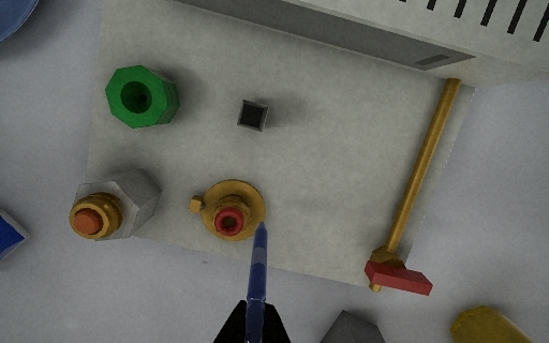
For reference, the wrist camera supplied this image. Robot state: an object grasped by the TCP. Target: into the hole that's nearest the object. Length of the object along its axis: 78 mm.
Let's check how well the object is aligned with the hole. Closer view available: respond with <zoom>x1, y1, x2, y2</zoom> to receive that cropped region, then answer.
<zoom>190, 140, 340, 290</zoom>
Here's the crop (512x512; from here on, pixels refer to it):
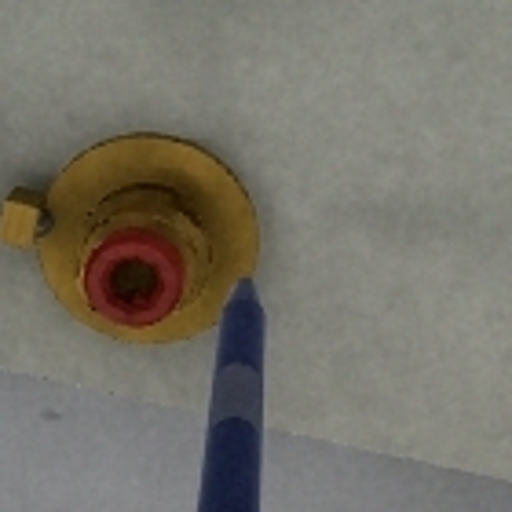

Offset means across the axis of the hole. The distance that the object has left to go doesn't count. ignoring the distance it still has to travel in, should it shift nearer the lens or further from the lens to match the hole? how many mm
further from the lens, 5.2 mm

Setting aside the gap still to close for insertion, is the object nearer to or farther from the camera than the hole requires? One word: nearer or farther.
nearer

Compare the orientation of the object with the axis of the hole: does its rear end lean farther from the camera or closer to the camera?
farther

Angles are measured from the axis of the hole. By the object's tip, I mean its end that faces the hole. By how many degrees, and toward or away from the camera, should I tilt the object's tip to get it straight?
6 degrees, away from the camera.

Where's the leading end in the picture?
(245, 285)

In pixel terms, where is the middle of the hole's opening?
(132, 284)

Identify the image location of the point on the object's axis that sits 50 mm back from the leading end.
(230, 491)

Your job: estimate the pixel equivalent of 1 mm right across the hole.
5.7

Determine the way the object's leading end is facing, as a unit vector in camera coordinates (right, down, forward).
[-0.01, -0.33, 0.95]

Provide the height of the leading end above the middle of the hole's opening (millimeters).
1.7 mm

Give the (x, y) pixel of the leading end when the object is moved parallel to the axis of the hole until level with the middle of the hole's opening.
(245, 281)
